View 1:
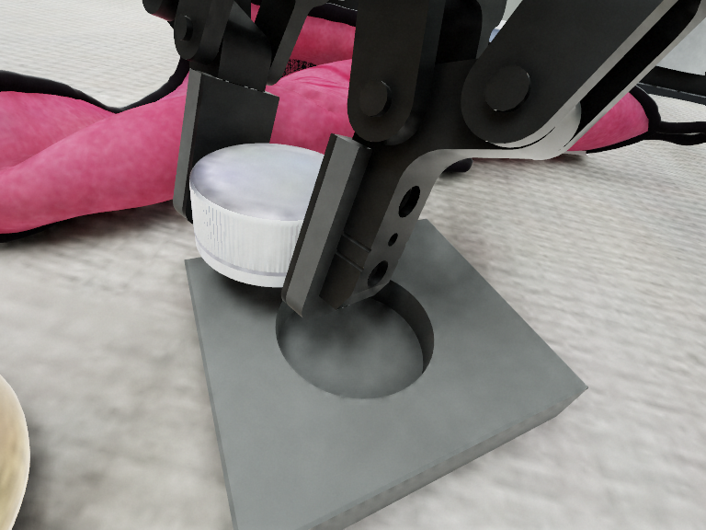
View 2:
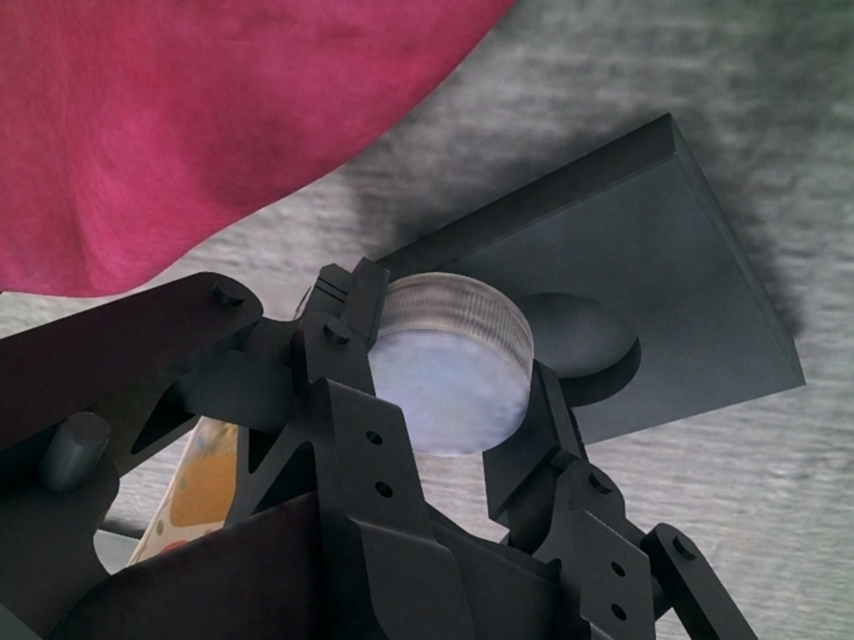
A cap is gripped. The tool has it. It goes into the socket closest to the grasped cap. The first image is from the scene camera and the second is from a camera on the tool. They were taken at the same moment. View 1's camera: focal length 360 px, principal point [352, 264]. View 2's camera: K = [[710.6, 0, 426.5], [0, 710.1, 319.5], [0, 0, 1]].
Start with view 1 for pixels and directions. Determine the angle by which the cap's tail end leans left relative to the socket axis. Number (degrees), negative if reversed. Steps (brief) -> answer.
Leading end at [277, 236]
10 mm back along its center line: [278, 203]
If it were straight, that would be at [277, 204]
The difference has a component of 1.1 px right
At about 4.1 px/mm, that's 1.1 / 4.1 = 0.3 mm
Its tail end leans asin(0.3 / 10) = 2° that way, so its leading end points left
=> -2
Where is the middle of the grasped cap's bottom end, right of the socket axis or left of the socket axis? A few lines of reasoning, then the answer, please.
Leading end at [277, 236], socket at [356, 323]
Gap along the axis ≈ 12.0 mm
Pushed straight in, it lands at [277, 269]
Its miss has a component of 83.5 px left
Scale that way ≈ 3.68 px/mm
Offset = 83.5 / 3.68 = 22.7 mm
=> left
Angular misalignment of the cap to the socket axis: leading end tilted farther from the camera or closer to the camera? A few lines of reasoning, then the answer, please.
If it were straight, the cap would be seen about 52° from end-on
It's seen about 55° from end-on
Its tail end leans 55 - 52 = 3° farther from the camera, so its leading end points closer to the camera
=> closer
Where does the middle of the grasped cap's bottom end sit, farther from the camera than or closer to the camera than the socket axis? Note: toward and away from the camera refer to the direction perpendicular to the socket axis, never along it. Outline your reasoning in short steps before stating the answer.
View 1: leading end at [277, 236], socket at [356, 323]
View 2: leading end at [445, 342], socket at [555, 354]
Let g be the gap along the axis, d the offset away from view 1's camera, and s the offset to the right in view 1
s ≈ -22.7 mm
In view 1 it looks 17.6 mm out along the axis: 0.63 g + 0.76 d + 0.15 s = 17.6
In view 2 it looks -1.2 mm out along the axis: 0.72 g - 0.69 d - 0.09 s = -1.2
Solving: g = 12.3 mm, d = 17.5 mm
=> farther
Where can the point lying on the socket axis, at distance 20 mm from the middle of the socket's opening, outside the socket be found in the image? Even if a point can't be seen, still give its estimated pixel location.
[369, 267]
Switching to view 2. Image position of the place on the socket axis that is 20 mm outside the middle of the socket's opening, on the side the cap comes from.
[551, 417]
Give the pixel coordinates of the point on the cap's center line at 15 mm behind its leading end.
[435, 389]
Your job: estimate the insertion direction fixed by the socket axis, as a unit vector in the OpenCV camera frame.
[0.17, -0.68, 0.71]
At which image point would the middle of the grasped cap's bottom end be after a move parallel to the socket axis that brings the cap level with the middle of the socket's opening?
[452, 306]
